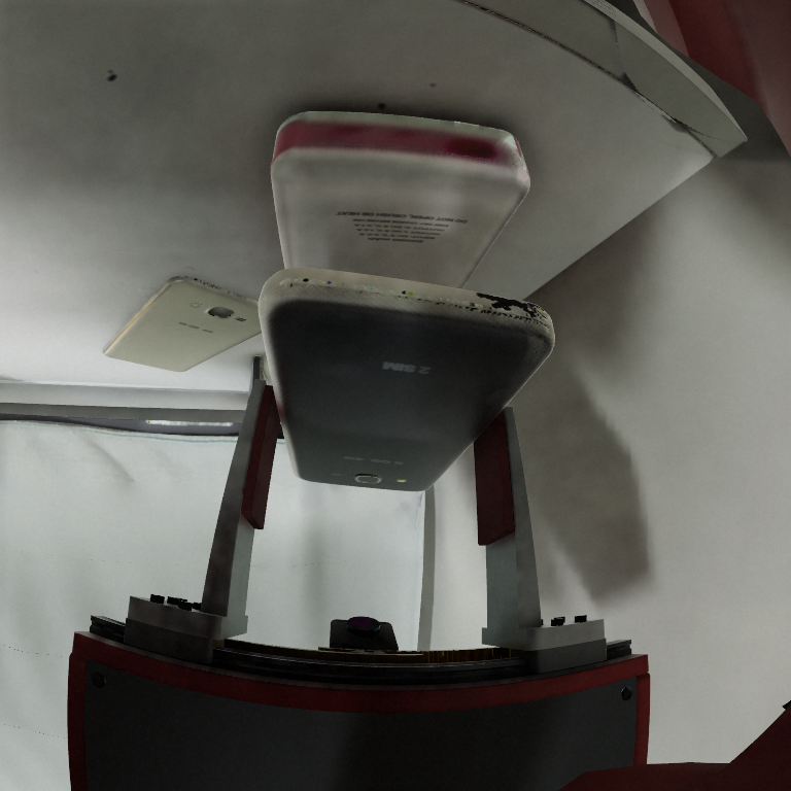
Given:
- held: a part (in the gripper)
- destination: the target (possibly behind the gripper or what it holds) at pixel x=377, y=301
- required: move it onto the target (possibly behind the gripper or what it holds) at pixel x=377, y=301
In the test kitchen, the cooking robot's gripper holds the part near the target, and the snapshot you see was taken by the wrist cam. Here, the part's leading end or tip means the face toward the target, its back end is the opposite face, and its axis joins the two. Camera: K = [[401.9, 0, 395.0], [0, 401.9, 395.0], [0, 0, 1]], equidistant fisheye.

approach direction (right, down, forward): [-0.05, -0.97, 0.22]

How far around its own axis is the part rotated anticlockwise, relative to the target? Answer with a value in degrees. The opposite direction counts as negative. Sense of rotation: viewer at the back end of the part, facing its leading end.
0

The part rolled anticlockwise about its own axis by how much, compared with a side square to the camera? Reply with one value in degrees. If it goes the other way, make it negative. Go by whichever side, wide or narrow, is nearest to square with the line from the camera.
-6
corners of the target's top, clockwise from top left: (280, 173), (528, 193), (418, 357), (305, 358)
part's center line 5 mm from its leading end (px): (378, 429)
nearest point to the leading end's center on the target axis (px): (382, 418)
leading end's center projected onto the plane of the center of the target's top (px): (374, 298)
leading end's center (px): (379, 417)

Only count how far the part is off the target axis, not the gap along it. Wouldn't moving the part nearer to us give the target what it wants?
No

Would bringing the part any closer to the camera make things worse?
Yes

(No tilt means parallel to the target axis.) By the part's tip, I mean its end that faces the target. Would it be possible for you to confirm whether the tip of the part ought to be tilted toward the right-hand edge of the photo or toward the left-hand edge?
It ought to be tilted toward the left-hand edge.
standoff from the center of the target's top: 48.7 mm
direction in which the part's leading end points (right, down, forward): [0.04, -0.88, 0.48]

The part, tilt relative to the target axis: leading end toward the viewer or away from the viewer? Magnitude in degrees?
away, 15°

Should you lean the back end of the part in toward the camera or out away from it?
away
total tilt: 16°
